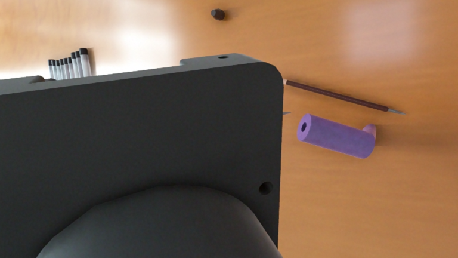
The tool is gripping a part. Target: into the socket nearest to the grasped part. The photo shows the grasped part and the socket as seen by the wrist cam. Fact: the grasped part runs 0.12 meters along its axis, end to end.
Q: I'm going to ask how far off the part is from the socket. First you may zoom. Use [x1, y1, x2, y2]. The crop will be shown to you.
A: [240, 80, 340, 180]
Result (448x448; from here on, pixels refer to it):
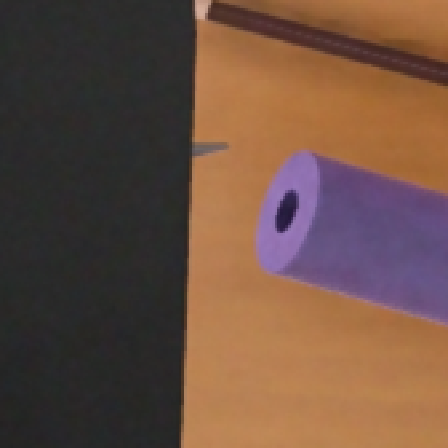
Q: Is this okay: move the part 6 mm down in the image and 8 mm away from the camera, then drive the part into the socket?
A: No. That move goes the wrong way. Tilt the part's back end 22° up in the image and 5° away from the camera, pivoting on its leading end. Move the part 6 mm down in the image and 8 mm toward the camera. Then slide it straight in.
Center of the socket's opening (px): x=286, y=211
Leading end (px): x=230, y=145
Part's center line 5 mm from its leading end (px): x=196, y=149
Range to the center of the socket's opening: 17.0 cm
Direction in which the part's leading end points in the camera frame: [0.98, -0.12, 0.19]
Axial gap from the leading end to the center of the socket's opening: 7 mm
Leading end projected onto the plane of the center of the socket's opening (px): x=278, y=160
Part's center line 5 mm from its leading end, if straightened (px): x=197, y=135
